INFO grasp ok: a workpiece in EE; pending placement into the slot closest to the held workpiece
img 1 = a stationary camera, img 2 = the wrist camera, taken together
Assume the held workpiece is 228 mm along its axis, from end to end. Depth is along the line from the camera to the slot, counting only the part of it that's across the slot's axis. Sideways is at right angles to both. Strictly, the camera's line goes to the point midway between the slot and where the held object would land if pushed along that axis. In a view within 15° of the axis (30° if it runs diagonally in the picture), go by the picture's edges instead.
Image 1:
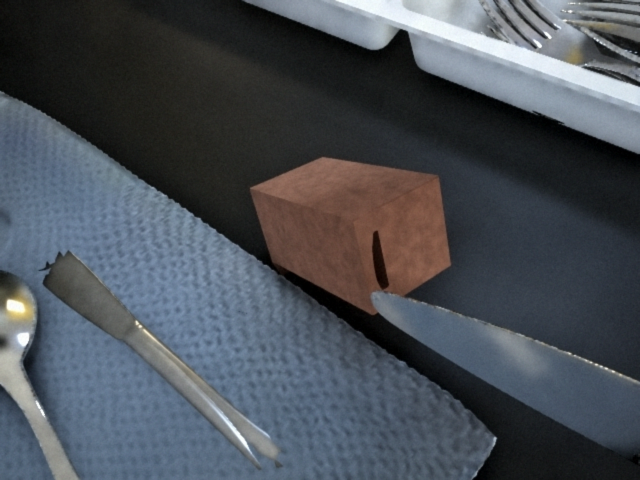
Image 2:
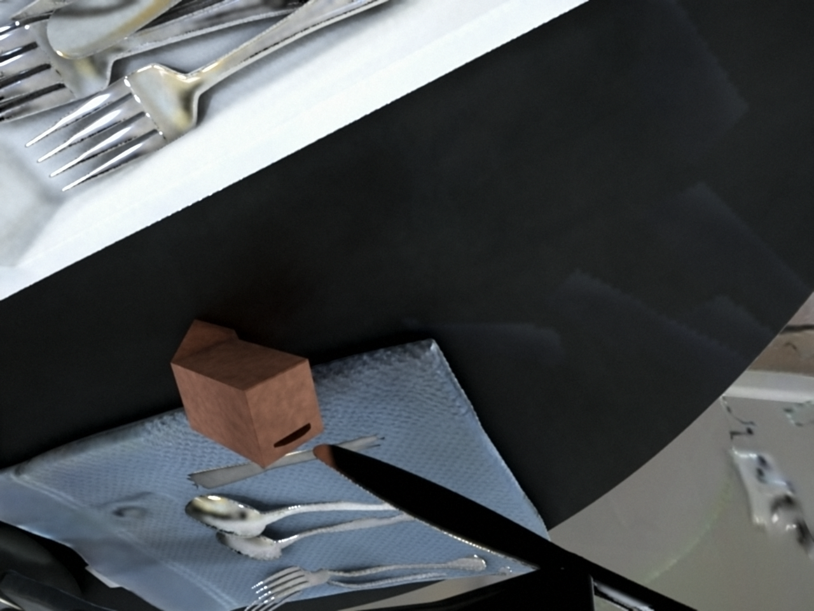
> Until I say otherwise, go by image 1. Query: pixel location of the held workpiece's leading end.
[371, 298]
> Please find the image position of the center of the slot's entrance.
[378, 261]
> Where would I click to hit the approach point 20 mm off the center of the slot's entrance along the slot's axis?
[431, 282]
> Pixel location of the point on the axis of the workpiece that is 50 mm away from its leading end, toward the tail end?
[535, 380]
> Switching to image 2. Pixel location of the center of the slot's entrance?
[293, 437]
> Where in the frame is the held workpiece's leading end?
[315, 446]
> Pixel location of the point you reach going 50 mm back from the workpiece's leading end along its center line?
[402, 488]
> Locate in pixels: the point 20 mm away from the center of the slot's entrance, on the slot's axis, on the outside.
[324, 450]
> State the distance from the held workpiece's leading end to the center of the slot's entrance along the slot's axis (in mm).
3.7 mm
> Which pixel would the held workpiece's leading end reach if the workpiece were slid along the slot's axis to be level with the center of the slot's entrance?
[310, 444]
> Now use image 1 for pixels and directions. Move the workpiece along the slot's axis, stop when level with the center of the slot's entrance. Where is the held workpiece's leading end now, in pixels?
[363, 294]
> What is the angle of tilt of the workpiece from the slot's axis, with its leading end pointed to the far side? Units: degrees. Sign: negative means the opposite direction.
+1
